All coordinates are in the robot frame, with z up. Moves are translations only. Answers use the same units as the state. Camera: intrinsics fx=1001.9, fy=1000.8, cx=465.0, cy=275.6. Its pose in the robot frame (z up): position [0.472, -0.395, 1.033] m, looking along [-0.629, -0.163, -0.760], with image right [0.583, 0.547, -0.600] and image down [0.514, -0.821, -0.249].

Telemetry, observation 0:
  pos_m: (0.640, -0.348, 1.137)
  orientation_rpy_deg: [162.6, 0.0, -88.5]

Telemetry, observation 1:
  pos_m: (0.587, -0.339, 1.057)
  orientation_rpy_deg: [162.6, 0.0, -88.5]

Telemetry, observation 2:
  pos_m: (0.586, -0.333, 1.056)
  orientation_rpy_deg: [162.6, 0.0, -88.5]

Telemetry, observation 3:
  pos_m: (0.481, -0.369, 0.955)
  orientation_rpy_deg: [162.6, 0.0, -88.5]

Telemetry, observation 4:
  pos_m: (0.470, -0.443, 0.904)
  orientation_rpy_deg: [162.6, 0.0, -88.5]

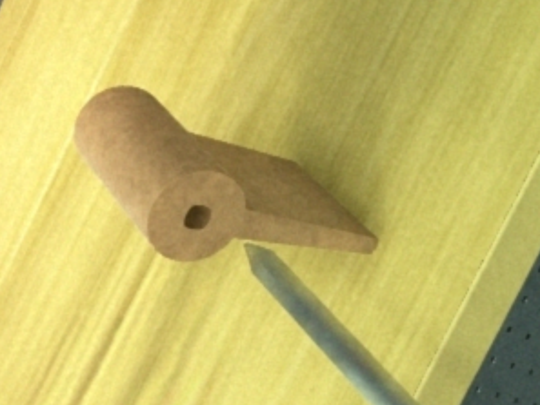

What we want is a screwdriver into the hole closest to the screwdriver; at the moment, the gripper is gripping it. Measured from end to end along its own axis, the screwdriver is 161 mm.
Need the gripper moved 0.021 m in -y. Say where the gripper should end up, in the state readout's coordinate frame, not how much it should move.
(0.470, -0.464, 0.904)
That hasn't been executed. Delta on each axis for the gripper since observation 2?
(-0.116, -0.110, -0.152)
